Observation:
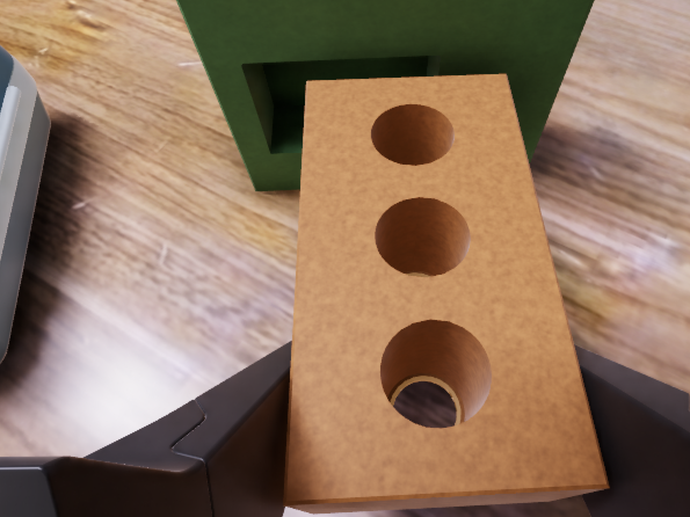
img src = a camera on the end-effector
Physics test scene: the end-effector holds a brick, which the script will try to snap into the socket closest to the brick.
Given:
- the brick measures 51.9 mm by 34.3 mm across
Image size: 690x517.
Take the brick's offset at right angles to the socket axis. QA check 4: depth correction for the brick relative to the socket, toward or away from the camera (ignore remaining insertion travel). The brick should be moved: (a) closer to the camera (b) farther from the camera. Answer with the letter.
b
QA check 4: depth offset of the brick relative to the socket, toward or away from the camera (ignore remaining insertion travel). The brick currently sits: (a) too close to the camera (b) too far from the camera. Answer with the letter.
a
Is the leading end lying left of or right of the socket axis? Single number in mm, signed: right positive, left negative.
+17.0
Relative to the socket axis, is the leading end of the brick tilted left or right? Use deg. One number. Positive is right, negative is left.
+1
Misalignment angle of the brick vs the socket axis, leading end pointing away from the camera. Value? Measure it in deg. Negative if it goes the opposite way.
+2
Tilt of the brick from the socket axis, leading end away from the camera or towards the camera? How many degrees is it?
2° away
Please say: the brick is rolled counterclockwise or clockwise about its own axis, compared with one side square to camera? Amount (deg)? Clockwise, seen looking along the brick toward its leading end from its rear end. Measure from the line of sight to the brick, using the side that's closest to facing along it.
5° clockwise
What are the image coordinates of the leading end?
(405, 125)
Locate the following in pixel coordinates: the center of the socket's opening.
(346, 109)
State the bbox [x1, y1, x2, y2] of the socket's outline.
[240, 55, 440, 153]
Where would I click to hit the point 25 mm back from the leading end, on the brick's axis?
(411, 194)
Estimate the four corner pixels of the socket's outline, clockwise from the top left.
(240, 63), (440, 55), (430, 146), (270, 153)
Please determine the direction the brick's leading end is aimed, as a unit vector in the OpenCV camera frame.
[-0.05, -0.87, 0.49]
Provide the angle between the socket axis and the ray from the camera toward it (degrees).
45
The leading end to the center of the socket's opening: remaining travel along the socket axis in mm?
10.6 mm
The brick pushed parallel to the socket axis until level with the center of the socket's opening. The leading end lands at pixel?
(402, 98)
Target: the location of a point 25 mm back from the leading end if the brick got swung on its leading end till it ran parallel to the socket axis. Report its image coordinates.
(412, 196)
